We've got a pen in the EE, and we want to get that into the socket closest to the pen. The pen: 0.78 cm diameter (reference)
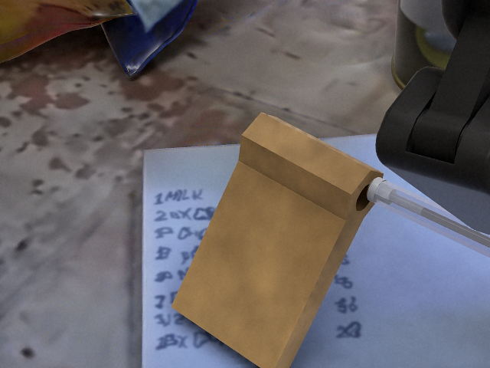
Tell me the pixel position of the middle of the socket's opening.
[365, 197]
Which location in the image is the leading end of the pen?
[372, 187]
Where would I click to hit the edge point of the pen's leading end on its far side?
[376, 190]
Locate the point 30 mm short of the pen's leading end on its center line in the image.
[458, 228]
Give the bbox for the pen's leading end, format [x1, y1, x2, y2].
[365, 176, 379, 199]
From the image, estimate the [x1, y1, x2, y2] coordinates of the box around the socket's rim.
[355, 183, 374, 211]
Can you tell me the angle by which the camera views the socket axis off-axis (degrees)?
66 degrees
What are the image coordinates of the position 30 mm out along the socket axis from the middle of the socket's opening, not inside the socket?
[448, 242]
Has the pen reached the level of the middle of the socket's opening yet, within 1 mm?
Yes
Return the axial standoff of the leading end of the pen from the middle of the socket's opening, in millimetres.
0.6 mm
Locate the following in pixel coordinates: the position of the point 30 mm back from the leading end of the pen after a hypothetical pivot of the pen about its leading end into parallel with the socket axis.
[456, 232]
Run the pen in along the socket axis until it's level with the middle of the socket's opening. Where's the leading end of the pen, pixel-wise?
[370, 187]
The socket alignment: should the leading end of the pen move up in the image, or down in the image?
Down
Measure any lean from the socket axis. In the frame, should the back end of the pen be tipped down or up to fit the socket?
down
